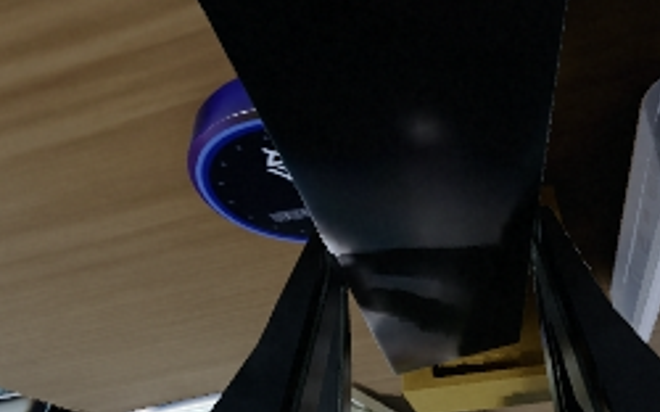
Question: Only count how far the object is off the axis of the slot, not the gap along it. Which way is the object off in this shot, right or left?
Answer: It's off to the left.
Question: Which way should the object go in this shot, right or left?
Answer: It should go right.
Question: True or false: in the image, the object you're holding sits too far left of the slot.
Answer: True
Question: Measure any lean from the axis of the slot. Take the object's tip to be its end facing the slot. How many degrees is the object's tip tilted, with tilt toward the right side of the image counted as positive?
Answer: -4°
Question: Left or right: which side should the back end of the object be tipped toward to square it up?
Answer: Left
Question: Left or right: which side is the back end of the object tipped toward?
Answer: Right
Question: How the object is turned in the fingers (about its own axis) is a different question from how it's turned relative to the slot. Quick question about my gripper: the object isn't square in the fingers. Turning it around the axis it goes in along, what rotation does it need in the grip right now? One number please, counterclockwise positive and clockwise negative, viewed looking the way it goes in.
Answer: -10°
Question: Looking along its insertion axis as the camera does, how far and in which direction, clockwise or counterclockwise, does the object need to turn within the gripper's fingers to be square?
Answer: It needs to turn 10° clockwise in the fingers.
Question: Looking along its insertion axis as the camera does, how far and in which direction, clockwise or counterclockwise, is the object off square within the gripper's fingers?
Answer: It's 10° counterclockwise off square in the fingers.
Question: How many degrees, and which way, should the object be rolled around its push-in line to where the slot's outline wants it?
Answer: 10° clockwise.
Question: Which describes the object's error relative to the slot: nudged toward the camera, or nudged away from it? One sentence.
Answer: It's nudged away from the camera.
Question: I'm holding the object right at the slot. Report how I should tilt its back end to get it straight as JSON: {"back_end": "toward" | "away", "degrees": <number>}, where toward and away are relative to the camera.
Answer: {"back_end": "away", "degrees": 5}
